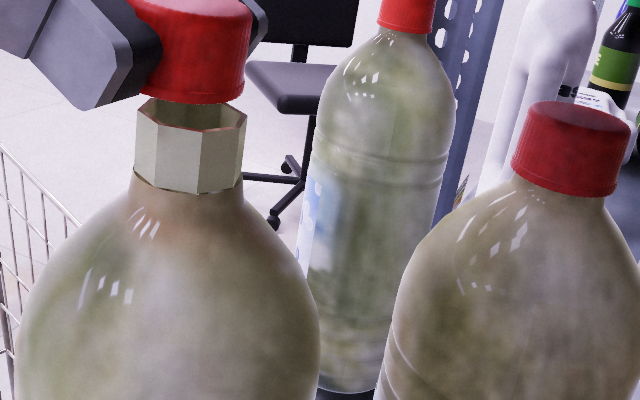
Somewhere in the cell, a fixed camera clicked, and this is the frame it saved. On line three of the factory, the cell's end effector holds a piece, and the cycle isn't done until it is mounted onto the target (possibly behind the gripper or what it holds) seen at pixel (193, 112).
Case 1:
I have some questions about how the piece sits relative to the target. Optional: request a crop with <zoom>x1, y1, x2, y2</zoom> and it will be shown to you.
<zoom>10, 0, 250, 240</zoom>
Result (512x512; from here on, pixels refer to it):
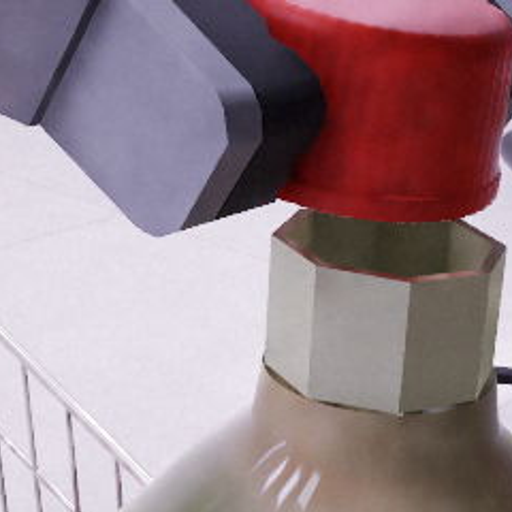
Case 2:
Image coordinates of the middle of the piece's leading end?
x=357, y=167
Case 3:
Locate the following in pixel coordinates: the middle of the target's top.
x=391, y=240
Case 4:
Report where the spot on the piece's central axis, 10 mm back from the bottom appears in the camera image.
x=370, y=79
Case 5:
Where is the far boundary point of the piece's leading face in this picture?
x=362, y=124
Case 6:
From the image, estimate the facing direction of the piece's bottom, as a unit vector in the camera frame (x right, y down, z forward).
[-0.22, 0.87, 0.45]
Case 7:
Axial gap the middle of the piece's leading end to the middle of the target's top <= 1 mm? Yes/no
no
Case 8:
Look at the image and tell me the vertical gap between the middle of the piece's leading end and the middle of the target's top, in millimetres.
6.1
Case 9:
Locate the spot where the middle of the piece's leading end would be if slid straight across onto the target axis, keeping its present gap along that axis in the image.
x=395, y=185
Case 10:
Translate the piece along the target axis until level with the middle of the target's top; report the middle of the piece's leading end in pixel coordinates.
x=353, y=221
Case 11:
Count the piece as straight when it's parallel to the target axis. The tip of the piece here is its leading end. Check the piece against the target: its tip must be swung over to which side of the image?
Right
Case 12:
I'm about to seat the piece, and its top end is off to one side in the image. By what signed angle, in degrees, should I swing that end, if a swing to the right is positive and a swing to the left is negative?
-4°
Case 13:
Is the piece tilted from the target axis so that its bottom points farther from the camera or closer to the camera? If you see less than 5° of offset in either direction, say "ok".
ok
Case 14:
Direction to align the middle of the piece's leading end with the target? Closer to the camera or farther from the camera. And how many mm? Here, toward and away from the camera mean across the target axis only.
5.3 mm closer
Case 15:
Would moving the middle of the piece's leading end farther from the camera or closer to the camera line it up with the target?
closer
